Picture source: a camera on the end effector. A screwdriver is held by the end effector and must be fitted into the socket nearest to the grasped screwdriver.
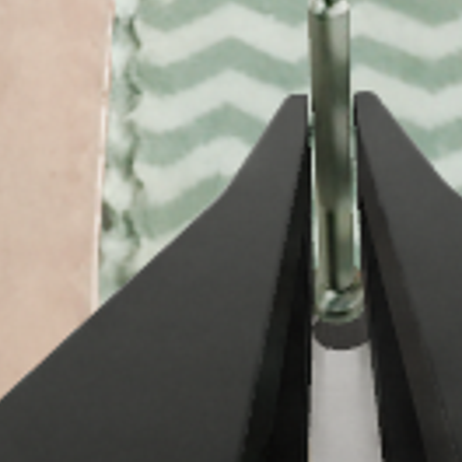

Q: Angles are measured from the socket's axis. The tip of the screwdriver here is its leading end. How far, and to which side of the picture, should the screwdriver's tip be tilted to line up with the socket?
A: 3.5° to the right

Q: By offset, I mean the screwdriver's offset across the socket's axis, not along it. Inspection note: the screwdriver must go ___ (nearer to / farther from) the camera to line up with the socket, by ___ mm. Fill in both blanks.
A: Farther from, 4.1 mm

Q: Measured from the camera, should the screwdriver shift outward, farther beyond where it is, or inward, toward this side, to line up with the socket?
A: Outward

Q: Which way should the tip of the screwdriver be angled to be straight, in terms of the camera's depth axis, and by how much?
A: Toward the camera, 18.4°

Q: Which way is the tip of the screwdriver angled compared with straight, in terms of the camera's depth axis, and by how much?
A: Away from the camera, 18.4°
